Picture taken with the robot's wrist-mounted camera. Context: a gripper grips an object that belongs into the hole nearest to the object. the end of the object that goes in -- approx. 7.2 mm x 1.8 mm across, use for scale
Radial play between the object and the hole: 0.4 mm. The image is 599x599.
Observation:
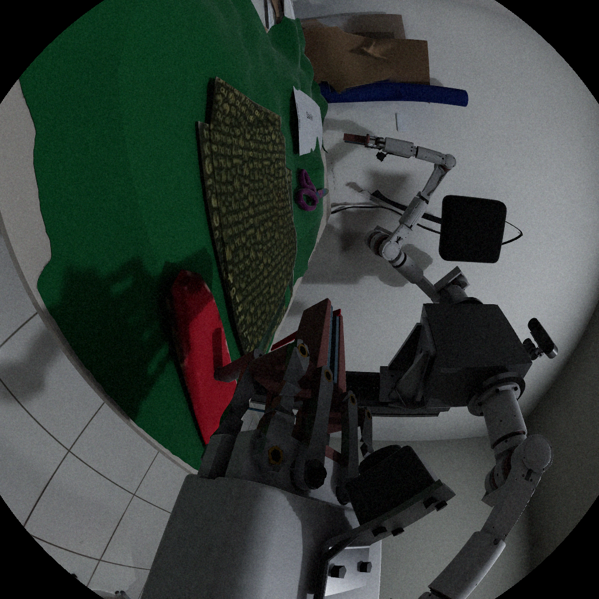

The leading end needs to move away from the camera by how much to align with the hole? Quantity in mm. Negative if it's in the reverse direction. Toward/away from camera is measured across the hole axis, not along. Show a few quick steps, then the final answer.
Leading end at [271, 348], hole at [260, 356]
Gap along the axis ≈ 10.5 mm
Pushed straight in, it lands at [261, 353]
Its miss has a component of 2.8 px farther from the camera
Scale that way ≈ 0.72 px/mm
Offset = 2.8 / 0.72 = 3.9 mm
So: -3.9
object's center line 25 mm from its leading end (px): [297, 334]
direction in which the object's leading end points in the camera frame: [-0.79, 0.50, 0.34]
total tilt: 0°
